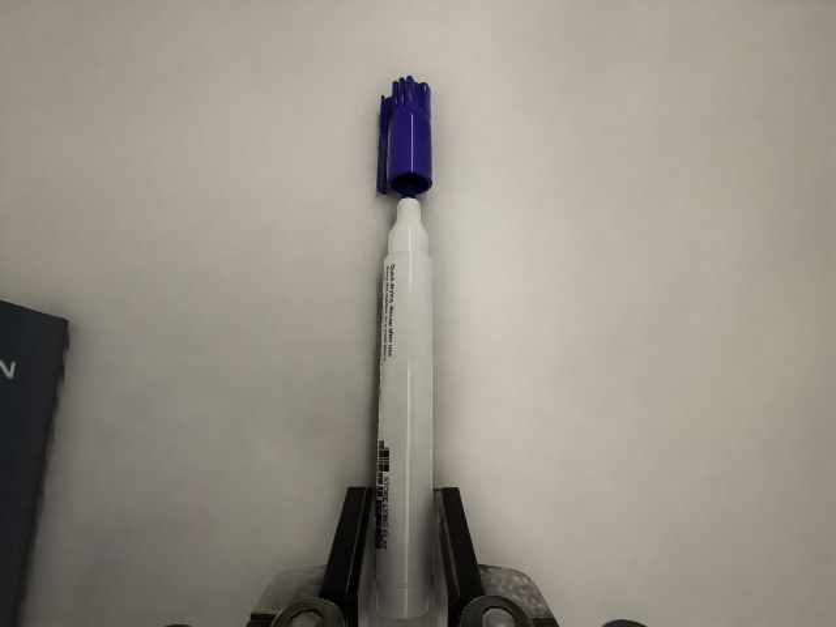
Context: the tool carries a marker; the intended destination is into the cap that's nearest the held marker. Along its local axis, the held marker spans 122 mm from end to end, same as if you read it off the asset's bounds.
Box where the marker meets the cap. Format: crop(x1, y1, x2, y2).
crop(350, 150, 490, 290)
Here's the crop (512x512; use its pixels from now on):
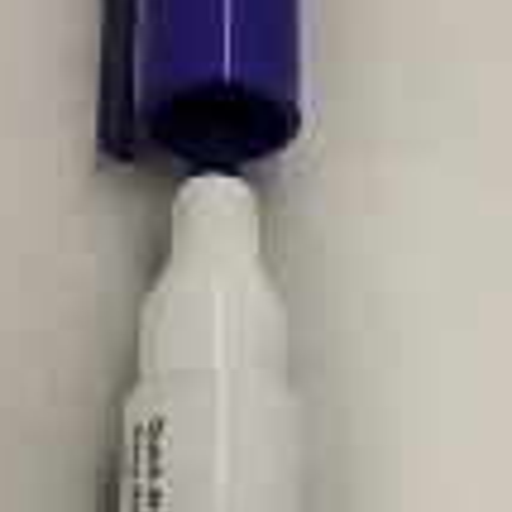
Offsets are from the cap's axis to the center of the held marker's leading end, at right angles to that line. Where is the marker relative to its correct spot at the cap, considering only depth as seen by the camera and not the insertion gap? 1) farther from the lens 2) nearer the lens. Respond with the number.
2
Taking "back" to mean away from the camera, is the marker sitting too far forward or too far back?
too far forward
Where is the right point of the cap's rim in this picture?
(288, 126)
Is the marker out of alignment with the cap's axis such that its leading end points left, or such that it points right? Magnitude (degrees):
right, 0.3 degrees
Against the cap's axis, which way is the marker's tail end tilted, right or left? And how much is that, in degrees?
left, 0.3 degrees
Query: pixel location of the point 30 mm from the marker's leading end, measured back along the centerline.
(211, 423)
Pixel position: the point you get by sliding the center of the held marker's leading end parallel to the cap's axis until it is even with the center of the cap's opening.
(216, 113)
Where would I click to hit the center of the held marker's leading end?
(216, 128)
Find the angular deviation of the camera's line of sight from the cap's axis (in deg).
58.9 degrees
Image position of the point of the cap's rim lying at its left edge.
(147, 123)
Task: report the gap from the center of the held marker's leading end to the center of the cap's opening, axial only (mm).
1.5 mm
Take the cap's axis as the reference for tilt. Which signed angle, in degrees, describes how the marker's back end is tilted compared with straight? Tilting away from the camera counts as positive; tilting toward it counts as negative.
-5.1°
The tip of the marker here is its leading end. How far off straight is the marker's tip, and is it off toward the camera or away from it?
5.1°, away from the camera
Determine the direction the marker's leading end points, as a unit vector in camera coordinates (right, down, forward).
[0.01, -0.95, 0.32]
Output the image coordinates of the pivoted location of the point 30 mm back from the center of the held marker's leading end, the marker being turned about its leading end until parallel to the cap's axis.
(213, 435)
